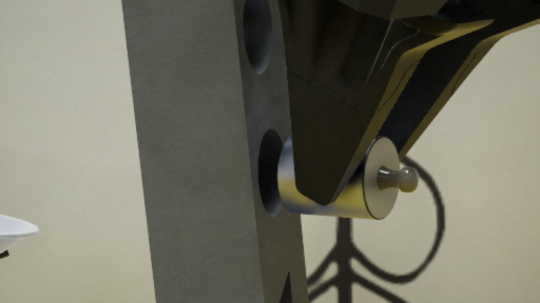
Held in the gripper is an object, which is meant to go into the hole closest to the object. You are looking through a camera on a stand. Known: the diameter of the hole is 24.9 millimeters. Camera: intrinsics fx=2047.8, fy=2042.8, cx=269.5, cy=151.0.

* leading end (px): [296, 172]
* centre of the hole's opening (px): [272, 172]
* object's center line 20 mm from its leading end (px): [360, 176]
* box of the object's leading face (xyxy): [276, 131, 315, 213]
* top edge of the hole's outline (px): [271, 128]
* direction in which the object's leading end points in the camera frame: [-0.87, -0.05, 0.49]
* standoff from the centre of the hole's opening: 7.7 mm
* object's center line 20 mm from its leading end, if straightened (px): [364, 171]
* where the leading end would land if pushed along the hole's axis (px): [270, 173]
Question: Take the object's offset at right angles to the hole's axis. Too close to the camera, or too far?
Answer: Too close.
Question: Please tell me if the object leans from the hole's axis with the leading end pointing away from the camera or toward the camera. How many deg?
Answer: away, 11°
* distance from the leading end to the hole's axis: 1.6 mm
